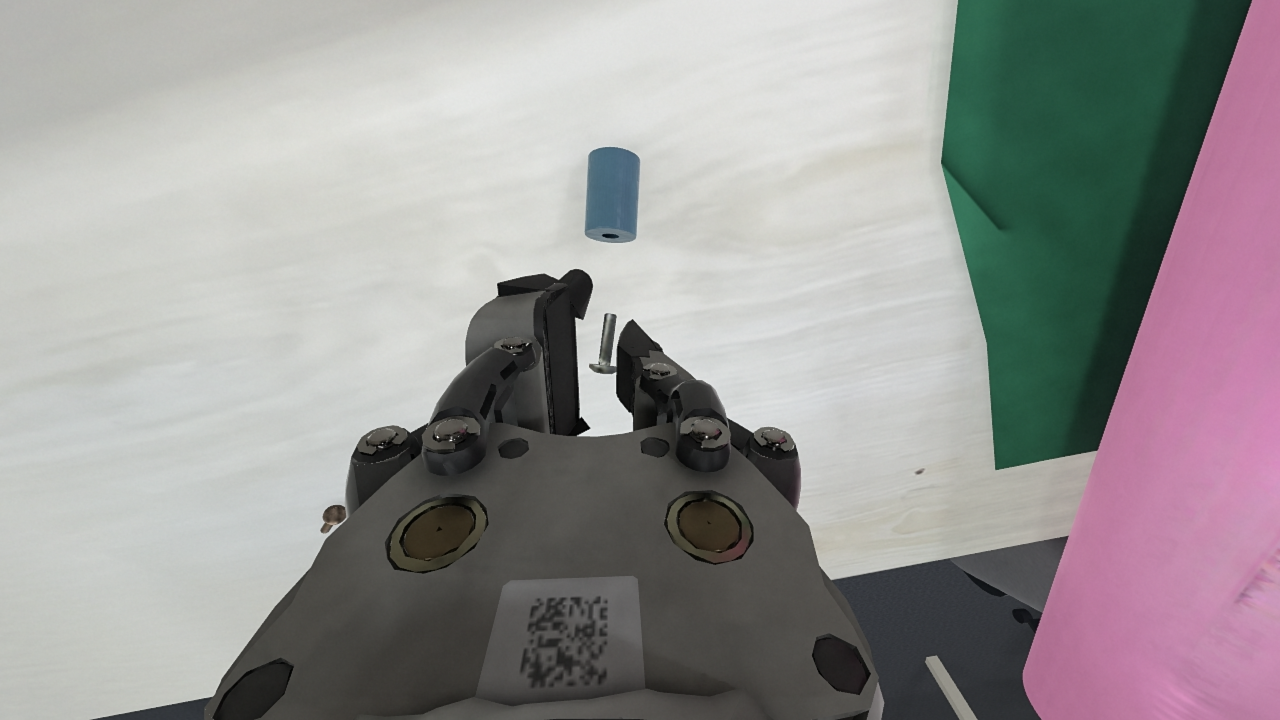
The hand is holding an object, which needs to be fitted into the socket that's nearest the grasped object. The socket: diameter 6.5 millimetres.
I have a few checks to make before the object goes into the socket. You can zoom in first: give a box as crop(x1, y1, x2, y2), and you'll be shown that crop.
crop(560, 220, 750, 410)
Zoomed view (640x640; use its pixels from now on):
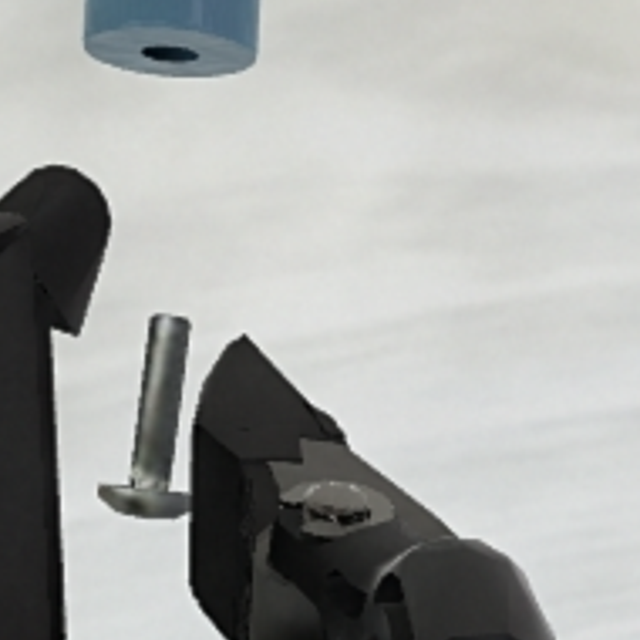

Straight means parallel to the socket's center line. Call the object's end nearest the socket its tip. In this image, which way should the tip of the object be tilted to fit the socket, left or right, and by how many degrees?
Left, 4 degrees

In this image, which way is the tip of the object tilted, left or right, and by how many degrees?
Right, 4 degrees

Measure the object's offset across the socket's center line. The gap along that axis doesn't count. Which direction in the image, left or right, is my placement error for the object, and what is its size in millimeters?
Right, 1.6 mm

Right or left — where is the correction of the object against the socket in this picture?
Left

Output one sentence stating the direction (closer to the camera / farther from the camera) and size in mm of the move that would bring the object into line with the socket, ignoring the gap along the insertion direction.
Move it 2.9 mm closer to the camera.

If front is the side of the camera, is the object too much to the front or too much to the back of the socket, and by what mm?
Too much to the back, 2.9 mm.

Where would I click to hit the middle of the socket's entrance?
[170, 54]

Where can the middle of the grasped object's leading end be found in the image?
[170, 316]

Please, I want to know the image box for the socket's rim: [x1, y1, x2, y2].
[140, 45, 199, 62]

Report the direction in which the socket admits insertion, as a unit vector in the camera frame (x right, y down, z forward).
[0.05, -1.00, -0.03]

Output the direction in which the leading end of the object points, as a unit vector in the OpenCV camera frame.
[0.13, -0.99, -0.02]

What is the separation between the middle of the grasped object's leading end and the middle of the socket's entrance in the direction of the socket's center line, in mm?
28.6 mm

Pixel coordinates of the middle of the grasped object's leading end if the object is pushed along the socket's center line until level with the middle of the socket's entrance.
[183, 62]

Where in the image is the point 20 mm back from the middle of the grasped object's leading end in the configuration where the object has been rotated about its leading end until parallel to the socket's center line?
[162, 492]
